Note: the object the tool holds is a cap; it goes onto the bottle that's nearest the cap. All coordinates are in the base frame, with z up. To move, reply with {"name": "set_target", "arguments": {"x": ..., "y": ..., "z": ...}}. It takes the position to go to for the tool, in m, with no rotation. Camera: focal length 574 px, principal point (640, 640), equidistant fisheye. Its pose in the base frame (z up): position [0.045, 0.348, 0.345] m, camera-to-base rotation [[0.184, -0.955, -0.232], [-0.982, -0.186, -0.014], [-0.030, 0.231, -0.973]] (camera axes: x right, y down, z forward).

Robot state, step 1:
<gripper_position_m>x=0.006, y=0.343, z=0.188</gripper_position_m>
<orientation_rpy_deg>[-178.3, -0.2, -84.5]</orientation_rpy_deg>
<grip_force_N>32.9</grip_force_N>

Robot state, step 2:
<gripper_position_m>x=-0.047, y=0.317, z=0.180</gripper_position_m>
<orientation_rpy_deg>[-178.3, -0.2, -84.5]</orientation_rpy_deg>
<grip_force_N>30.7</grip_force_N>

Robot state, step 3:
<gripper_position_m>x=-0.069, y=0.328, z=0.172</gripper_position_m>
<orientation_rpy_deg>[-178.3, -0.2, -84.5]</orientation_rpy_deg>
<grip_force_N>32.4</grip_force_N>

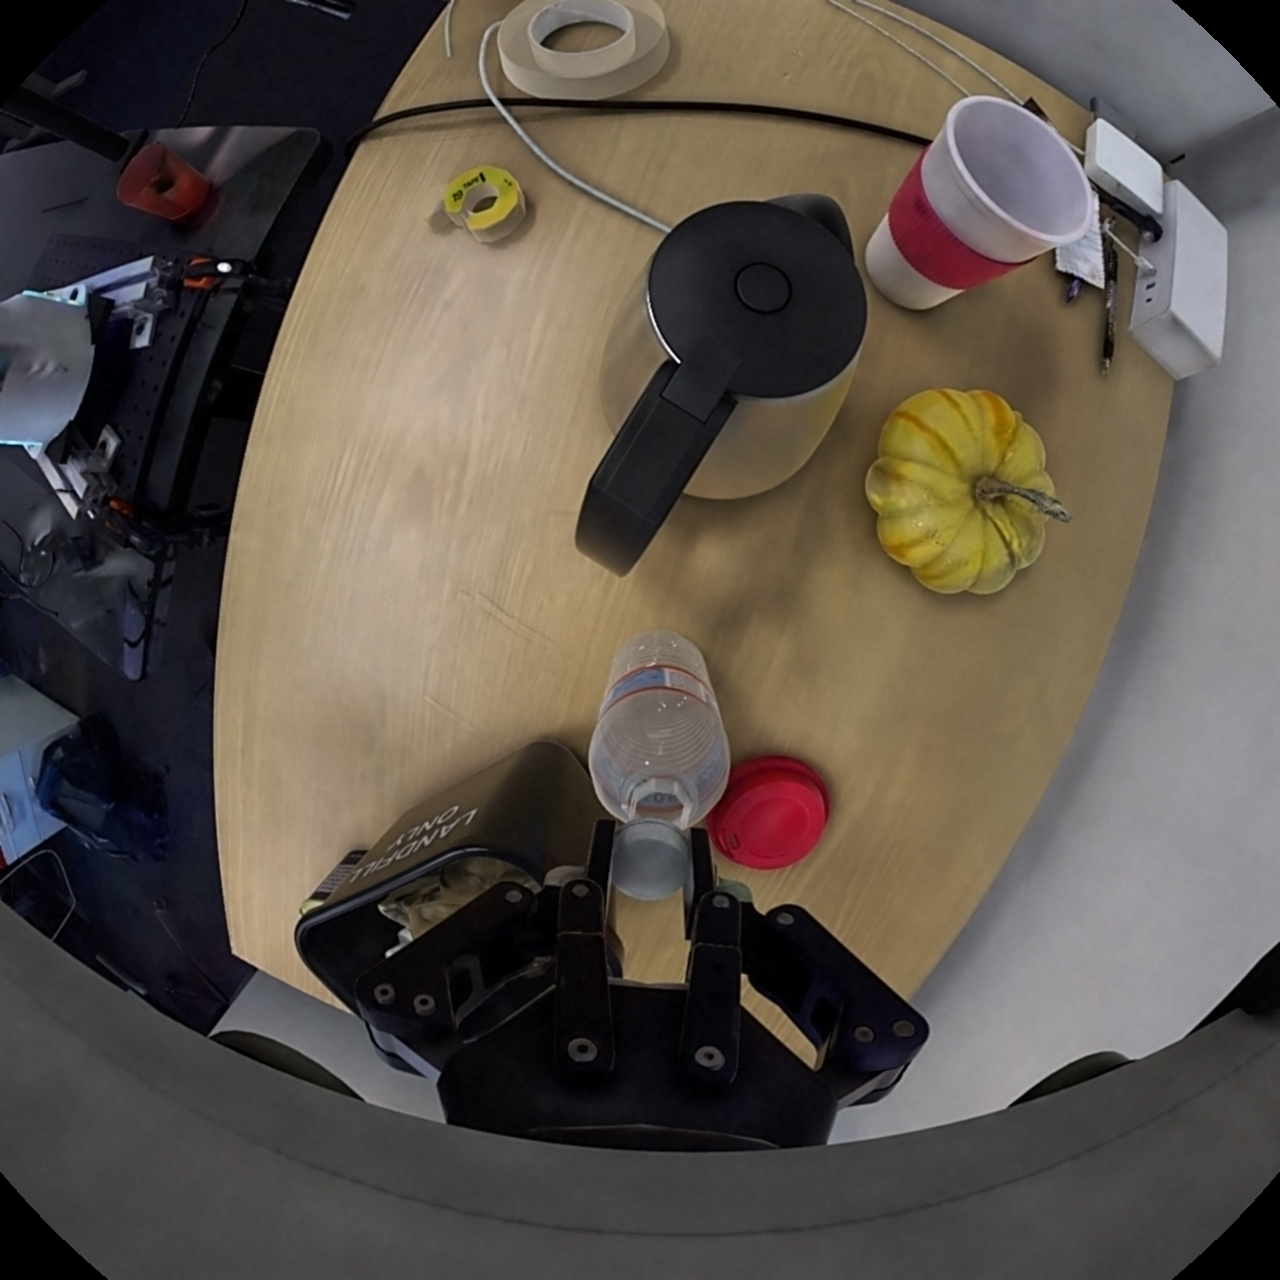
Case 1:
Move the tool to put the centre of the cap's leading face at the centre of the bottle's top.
{"name": "set_target", "arguments": {"x": -0.063, "y": 0.326, "z": 0.156}}
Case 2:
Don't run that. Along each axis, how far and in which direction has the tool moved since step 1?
x=-0.075, y=-0.015, z=-0.016
